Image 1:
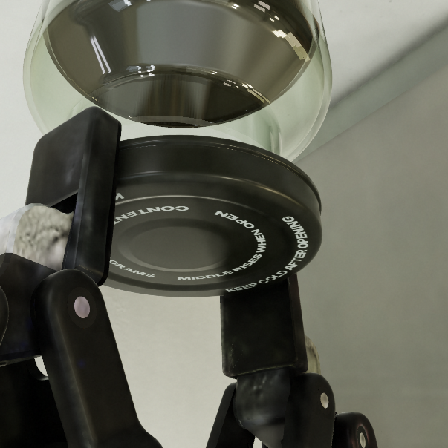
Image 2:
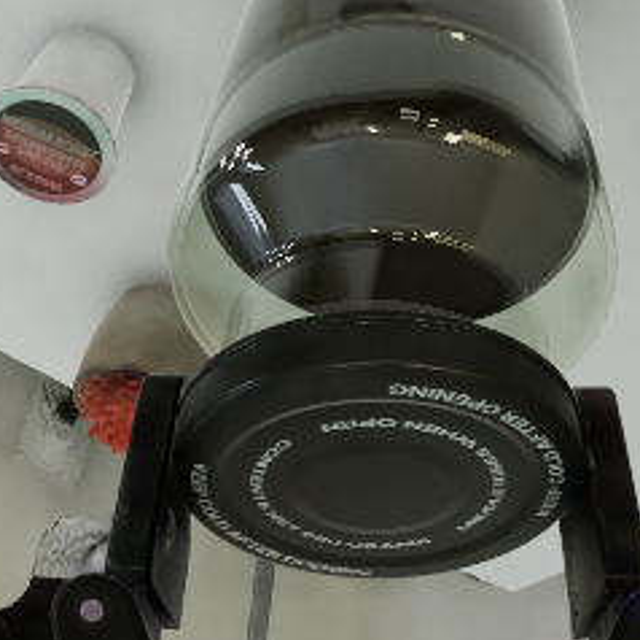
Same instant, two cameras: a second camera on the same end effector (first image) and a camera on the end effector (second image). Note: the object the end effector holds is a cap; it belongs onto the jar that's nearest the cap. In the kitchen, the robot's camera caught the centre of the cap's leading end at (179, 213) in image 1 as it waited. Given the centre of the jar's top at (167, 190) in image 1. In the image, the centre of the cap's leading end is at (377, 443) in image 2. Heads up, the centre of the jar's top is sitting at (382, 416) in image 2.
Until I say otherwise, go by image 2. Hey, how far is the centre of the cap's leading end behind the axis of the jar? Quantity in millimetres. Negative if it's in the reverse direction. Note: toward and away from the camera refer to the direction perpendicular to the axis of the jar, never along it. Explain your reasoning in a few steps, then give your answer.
Image 2: leading end at (377, 443), jar at (382, 416)
Image 1: leading end at (179, 213), jar at (167, 190)
Let g be the gap along the axis, d the offset away from image 2's camera, and s the offset to the right in image 2
s ≈ -0.4 mm
In image 2 it looks 4.6 mm out along the axis: 0.82 g + 0.58 d = 4.6
In image 1 it looks 3.3 mm across the axis (right is positive): -0.73 d + 0.68 s = 3.3
Solving: g = 9.1 mm, d = -4.9 mm
Final answer: -4.9
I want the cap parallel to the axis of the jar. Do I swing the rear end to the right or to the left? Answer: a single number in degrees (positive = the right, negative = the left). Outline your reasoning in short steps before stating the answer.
Leading end at (377, 443)
10 mm back along its center line: (377, 495)
If it were straight, that would be at (374, 495)
The difference has a component of 3.6 px to the right
At about 6.28 px/mm, that's 3.6 / 6.28 = 0.6 mm
Its rear end leans asin(0.6 / 10) = 3° that way, so its leading end points to the left
Final answer: -3
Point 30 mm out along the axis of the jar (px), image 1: (160, 298)
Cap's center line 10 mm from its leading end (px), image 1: (179, 250)
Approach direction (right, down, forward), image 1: [0.09, -0.79, 0.60]
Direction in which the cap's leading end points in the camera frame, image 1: [0.05, -0.82, 0.57]
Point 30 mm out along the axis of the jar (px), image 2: (371, 570)
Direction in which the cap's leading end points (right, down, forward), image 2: [0.01, -0.73, 0.68]
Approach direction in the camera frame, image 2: [0.06, -0.73, 0.68]
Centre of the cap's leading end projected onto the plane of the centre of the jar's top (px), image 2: (380, 399)
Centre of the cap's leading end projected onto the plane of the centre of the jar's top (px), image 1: (181, 183)
